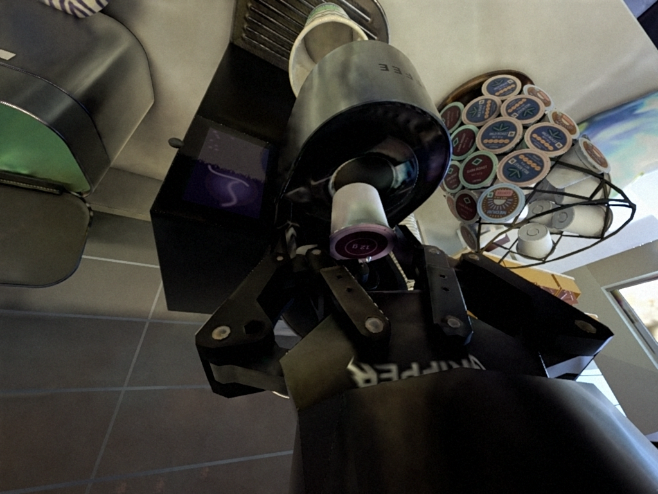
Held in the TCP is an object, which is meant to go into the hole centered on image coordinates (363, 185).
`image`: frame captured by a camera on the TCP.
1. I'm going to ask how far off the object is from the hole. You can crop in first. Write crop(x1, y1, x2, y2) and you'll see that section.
crop(280, 110, 430, 260)
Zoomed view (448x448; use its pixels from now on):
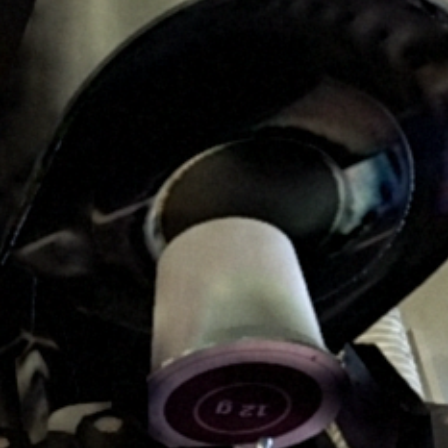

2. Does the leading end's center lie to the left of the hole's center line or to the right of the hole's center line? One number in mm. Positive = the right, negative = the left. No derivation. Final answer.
-8.3

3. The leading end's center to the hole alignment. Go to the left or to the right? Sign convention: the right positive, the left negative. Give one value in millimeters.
8.3

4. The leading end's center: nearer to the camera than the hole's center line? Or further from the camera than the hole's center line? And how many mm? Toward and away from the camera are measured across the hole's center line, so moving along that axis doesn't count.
Further, 4.5 mm

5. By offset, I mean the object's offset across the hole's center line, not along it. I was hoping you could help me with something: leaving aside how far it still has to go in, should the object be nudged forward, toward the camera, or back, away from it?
forward
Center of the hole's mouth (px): (250, 224)
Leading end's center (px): (225, 267)
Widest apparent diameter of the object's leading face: 139 px
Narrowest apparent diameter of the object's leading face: 94 px
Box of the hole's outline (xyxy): [149, 138, 353, 292]
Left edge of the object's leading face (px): (158, 279)
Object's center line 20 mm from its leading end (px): (232, 326)
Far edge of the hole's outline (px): (259, 290)
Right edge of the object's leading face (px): (294, 255)
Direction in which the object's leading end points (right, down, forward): [-0.03, -0.85, 0.52]
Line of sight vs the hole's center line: 44.4 degrees
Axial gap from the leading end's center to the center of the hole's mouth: 9.4 mm
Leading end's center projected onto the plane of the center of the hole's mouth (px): (221, 242)
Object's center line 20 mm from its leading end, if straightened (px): (233, 325)
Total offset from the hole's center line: 9.5 mm
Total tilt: 0.8 degrees
